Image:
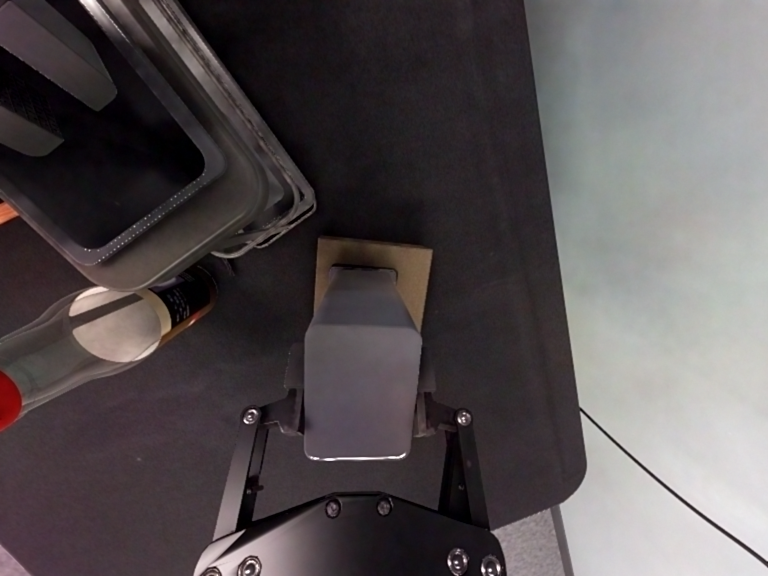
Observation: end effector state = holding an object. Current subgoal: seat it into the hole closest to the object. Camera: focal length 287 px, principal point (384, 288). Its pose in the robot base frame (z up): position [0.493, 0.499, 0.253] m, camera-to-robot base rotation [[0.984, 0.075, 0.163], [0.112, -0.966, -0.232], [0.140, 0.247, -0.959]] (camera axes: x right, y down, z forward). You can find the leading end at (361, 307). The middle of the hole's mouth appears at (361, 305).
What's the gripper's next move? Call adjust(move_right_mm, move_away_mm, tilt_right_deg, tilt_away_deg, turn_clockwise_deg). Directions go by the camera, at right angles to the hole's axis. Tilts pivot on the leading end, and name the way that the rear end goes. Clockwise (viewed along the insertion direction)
adjust(0.7, -0.2, 3, 2, 3)

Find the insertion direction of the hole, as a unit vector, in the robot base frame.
[0.00, 0.00, -1.00]

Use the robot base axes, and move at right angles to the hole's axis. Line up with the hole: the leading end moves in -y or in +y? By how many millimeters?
+y, 0.4 mm

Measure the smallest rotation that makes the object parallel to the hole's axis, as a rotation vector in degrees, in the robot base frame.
[1, 4, 0]
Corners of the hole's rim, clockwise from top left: (331, 262), (398, 268), (389, 344), (325, 341)
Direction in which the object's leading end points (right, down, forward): [-0.08, -0.22, 0.97]

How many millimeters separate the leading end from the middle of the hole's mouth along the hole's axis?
Can't tell exactly from this far: probably 0 to 9 mm. A closer look would settle it.
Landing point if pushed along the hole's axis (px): (360, 306)
